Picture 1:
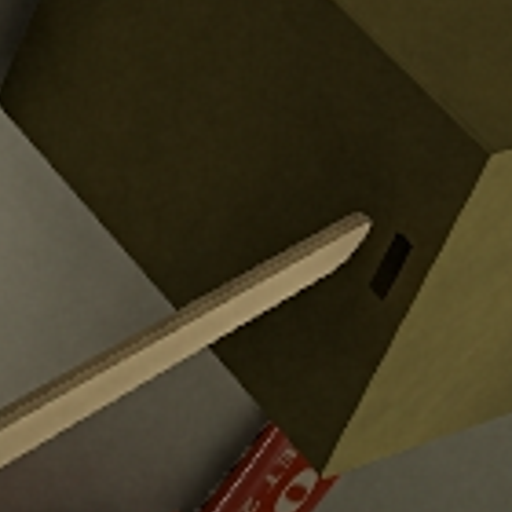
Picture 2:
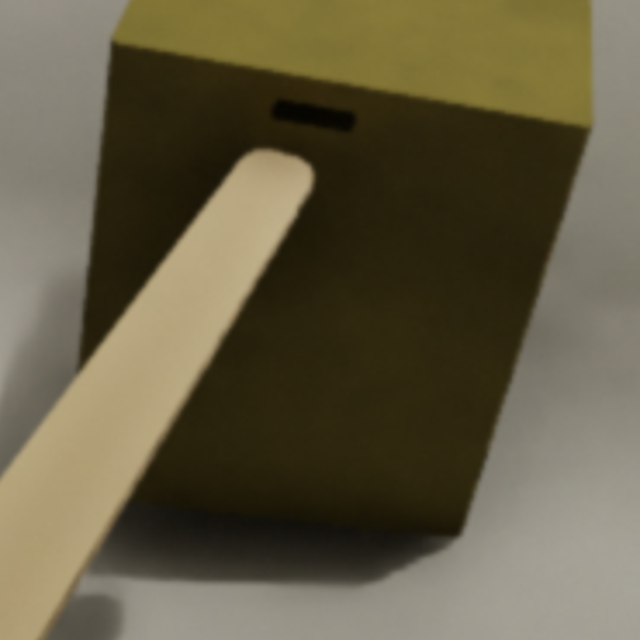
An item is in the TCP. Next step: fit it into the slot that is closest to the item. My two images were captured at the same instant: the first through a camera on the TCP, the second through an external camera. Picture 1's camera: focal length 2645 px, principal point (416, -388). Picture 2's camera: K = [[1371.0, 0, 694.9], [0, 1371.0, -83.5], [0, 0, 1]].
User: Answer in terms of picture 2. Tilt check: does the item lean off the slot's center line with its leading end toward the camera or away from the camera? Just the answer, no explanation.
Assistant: Away

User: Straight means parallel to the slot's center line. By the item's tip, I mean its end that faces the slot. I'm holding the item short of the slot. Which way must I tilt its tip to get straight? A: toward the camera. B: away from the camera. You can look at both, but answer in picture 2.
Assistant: A

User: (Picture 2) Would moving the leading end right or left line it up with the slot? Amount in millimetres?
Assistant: 1 mm right

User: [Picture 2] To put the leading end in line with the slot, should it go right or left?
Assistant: Right

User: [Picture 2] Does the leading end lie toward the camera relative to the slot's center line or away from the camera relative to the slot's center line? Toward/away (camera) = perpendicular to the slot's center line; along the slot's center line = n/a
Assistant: Away

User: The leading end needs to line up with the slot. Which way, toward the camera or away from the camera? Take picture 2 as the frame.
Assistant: Toward

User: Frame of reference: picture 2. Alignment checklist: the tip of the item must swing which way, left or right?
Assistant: left

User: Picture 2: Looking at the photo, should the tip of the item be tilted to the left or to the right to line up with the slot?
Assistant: To the left.
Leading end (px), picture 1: (357, 234)
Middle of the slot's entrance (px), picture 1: (390, 266)
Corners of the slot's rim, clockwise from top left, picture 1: (398, 229), (413, 245), (382, 303), (368, 287)
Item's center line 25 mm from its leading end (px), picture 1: (225, 309)
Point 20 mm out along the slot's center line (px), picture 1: (230, 309)
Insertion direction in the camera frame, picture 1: [0.65, 0.01, 0.76]
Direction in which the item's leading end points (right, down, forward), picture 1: [0.40, -0.02, 0.92]
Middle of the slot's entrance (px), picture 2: (313, 115)
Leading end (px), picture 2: (285, 161)
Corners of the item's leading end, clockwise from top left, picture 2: (256, 144), (318, 163), (313, 179), (252, 159)
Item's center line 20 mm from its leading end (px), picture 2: (203, 283)
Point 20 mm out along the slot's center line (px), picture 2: (264, 301)
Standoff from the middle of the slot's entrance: 2 mm
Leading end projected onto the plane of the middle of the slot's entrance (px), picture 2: (290, 144)
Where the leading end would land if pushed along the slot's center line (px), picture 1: (373, 230)
